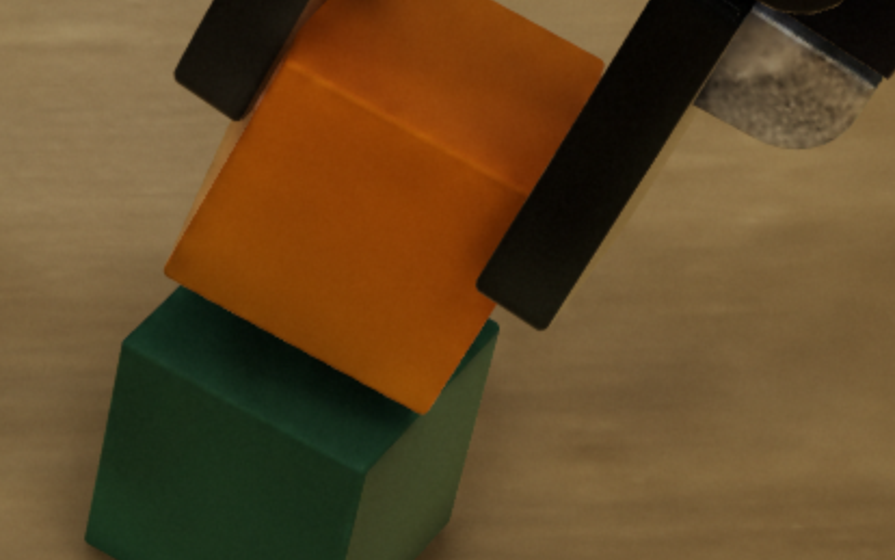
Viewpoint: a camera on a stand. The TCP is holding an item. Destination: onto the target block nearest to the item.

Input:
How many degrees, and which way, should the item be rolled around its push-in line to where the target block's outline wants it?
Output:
16° clockwise.
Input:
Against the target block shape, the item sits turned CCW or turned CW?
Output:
CCW
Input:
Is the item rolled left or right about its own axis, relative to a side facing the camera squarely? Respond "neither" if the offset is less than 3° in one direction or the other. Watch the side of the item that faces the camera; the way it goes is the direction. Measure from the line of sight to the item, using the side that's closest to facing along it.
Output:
right
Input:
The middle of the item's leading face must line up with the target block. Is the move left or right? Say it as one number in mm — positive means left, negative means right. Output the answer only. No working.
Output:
-0.4
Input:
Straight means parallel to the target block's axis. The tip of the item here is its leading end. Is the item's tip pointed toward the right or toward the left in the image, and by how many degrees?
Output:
Toward the left, 15°
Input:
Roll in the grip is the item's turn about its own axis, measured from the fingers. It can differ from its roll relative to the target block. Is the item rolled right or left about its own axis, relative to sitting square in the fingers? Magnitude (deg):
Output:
right, 11°
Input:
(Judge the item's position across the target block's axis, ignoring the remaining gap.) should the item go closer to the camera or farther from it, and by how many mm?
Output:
closer to the camera, 2.2 mm
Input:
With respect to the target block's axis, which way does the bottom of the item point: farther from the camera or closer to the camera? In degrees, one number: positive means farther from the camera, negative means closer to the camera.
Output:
-6
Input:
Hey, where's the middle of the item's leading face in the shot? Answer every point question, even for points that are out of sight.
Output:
[322, 270]
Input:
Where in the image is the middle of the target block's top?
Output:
[313, 331]
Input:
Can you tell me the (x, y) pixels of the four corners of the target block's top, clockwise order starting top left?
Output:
[117, 340], [265, 198], [505, 322], [365, 472]
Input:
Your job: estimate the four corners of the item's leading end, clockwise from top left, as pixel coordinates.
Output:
[226, 128], [477, 265], [423, 420], [158, 276]
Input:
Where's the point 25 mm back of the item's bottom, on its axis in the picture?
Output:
[448, 64]
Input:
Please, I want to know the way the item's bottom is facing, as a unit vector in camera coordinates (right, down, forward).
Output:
[-0.41, 0.72, 0.56]
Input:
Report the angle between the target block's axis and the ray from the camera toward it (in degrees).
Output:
49°
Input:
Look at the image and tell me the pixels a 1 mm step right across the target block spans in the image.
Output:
11.2
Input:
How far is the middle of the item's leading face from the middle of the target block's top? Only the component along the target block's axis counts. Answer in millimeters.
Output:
5.3 mm
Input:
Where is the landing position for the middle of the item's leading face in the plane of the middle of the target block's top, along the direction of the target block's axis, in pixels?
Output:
[312, 314]
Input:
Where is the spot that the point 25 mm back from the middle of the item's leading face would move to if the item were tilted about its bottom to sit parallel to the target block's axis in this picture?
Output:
[371, 54]
